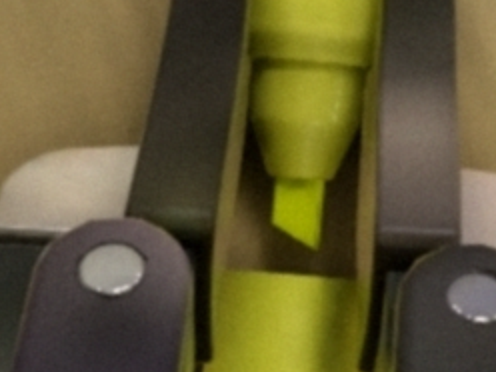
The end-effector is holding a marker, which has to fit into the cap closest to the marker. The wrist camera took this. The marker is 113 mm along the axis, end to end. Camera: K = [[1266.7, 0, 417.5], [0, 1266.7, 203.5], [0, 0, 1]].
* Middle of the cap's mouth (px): (293, 275)
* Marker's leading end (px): (303, 247)
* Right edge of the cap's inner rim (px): (356, 280)
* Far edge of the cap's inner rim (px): (294, 275)
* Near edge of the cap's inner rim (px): (293, 275)
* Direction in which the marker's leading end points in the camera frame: [-0.09, 0.99, 0.06]
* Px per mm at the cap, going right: 9.7
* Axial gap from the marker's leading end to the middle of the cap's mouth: 3 mm
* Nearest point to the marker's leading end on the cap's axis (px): (296, 246)
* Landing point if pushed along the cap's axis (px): (300, 276)

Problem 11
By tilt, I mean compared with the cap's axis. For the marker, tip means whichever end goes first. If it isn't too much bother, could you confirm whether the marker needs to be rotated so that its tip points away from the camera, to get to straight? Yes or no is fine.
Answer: No

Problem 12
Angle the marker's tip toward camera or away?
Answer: toward
